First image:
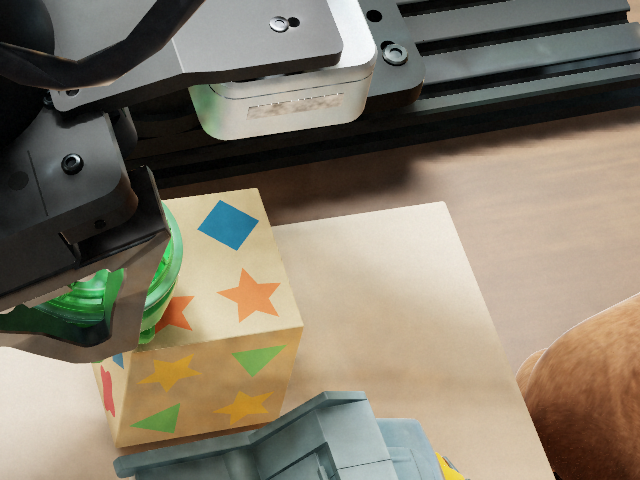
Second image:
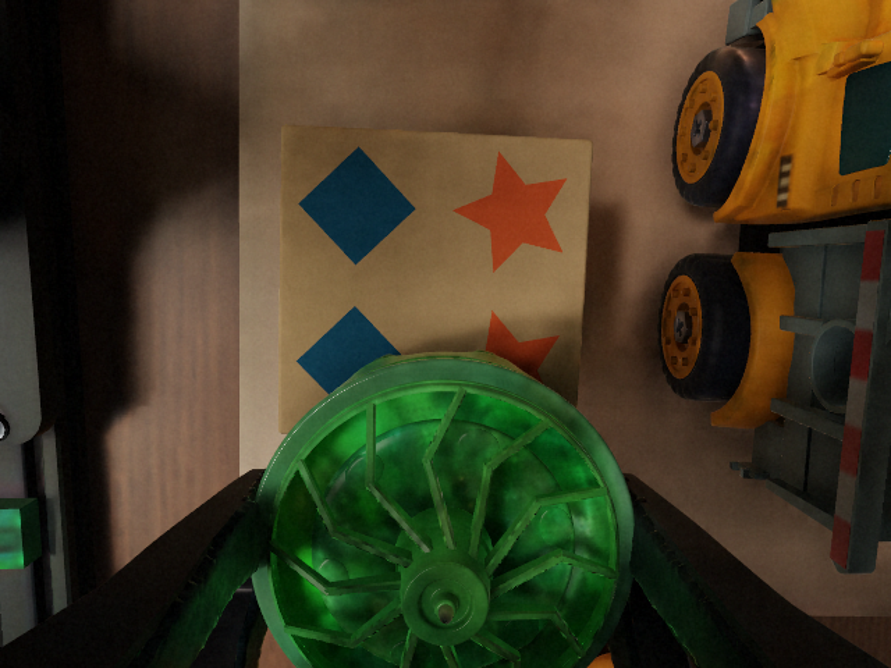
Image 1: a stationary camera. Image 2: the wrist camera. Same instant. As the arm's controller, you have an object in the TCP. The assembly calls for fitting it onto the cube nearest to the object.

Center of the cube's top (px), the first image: [197, 266]
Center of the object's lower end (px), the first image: [82, 290]
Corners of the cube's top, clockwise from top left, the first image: [89, 208], [258, 184], [306, 325], [132, 352]
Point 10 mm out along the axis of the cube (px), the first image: [201, 244]
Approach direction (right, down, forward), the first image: [-0.16, 0.59, 0.79]
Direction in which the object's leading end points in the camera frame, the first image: [-0.14, 0.61, 0.78]
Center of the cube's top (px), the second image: [433, 288]
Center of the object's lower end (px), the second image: [441, 493]
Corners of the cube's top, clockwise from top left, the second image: [278, 121], [597, 136], [577, 445], [274, 436]
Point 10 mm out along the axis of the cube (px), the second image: [434, 291]
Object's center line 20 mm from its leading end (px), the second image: [443, 547]
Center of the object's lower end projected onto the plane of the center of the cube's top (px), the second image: [441, 491]
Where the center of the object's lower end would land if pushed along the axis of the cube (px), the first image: [82, 291]
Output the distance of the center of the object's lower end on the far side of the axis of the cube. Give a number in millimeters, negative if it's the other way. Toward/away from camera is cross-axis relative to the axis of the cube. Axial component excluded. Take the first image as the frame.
-14.9
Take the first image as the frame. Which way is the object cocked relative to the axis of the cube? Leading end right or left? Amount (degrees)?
1° right
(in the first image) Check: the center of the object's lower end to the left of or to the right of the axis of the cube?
Left
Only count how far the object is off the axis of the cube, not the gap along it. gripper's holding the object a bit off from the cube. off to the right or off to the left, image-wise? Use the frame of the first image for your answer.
to the left
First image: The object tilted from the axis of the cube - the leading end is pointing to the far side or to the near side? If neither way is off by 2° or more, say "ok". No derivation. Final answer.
ok
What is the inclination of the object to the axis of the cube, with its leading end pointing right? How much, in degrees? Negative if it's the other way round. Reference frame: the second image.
+1
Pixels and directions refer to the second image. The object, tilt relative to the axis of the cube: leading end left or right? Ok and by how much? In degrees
1° right
